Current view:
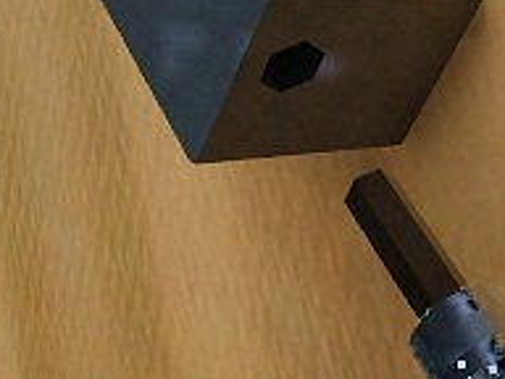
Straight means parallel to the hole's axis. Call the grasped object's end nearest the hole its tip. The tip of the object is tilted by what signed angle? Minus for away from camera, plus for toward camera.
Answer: -4.4°

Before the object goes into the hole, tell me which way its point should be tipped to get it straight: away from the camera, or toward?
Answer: Toward

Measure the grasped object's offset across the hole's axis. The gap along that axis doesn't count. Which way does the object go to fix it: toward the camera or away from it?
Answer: Toward the camera, 2.1 mm.
